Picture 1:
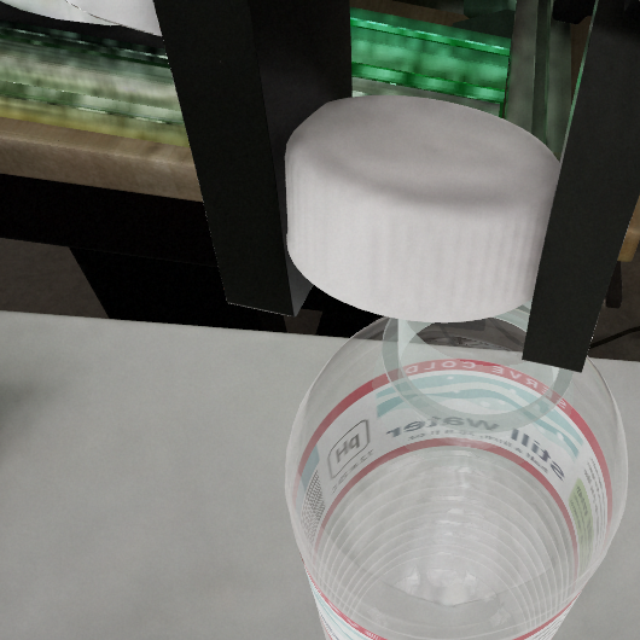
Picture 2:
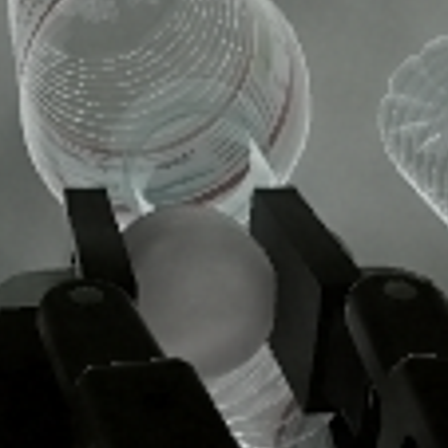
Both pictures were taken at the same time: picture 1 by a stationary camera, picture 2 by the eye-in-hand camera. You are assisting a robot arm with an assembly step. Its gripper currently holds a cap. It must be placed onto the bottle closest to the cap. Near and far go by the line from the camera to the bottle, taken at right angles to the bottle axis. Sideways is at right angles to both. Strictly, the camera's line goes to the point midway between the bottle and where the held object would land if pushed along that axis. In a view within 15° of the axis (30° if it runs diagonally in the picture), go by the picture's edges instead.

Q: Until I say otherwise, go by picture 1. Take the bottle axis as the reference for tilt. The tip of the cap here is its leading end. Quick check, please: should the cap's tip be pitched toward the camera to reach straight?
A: No

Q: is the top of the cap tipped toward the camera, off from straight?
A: no

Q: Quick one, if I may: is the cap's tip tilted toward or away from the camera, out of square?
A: Toward

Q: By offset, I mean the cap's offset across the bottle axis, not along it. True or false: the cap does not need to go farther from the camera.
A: False

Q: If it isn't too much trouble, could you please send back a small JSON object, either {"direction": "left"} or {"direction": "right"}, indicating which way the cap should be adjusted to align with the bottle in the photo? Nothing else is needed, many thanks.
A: {"direction": "right"}
